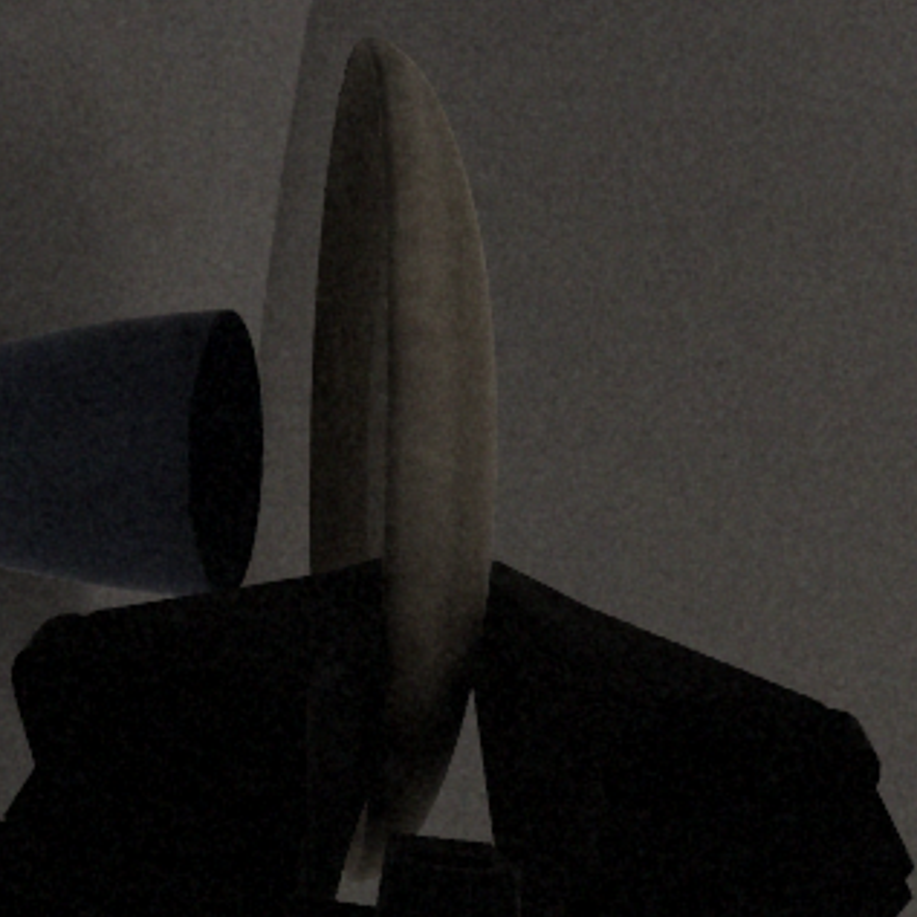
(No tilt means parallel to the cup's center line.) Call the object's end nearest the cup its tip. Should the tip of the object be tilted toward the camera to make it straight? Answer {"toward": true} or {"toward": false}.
{"toward": false}
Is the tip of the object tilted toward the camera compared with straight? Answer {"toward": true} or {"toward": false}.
{"toward": true}
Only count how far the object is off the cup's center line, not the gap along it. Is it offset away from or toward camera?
Toward
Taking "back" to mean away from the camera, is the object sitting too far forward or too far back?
too far forward
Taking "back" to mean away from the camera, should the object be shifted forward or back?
back
